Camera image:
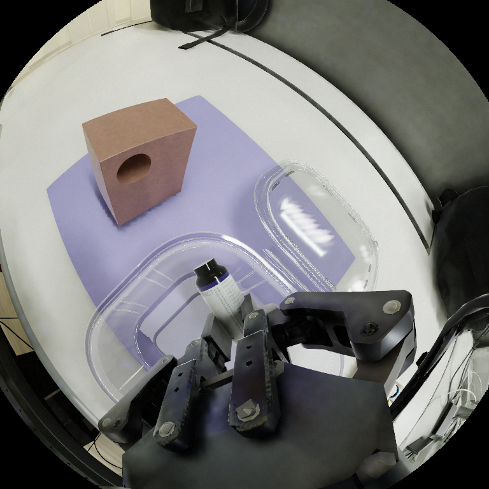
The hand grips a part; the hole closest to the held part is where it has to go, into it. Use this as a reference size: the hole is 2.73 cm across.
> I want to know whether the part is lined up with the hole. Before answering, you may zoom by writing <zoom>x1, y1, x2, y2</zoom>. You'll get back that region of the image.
<zoom>80, 70, 380, 370</zoom>
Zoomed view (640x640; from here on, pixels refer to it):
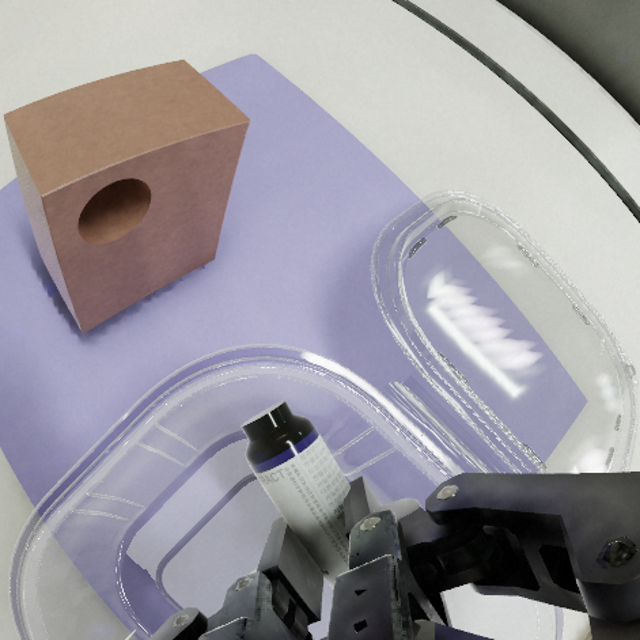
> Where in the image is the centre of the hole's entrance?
(115, 212)
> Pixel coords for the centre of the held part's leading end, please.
(262, 413)
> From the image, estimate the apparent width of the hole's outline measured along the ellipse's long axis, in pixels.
84 px
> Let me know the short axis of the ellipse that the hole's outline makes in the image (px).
50 px
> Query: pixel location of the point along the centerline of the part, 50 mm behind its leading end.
(342, 541)
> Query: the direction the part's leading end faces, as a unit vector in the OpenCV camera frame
[-0.48, -0.87, -0.10]
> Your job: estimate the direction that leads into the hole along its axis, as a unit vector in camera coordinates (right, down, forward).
[-0.64, -0.76, 0.04]
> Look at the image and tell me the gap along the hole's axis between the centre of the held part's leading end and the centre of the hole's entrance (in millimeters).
79.5 mm
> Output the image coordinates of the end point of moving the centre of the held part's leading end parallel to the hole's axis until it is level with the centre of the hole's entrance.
(130, 236)
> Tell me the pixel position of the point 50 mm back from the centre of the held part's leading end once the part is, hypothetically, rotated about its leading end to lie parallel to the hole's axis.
(367, 534)
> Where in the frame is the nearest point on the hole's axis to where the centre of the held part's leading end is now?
(260, 408)
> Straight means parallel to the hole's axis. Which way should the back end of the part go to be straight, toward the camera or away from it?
Toward the camera, by 10°.
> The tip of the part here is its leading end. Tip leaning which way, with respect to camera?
Toward the camera.
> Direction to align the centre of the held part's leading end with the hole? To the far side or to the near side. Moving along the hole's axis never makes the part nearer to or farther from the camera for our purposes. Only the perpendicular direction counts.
near side
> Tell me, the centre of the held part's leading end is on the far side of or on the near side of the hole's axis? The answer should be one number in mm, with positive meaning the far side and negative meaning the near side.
16.3
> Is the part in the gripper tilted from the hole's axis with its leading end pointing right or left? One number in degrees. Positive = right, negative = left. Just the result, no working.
9
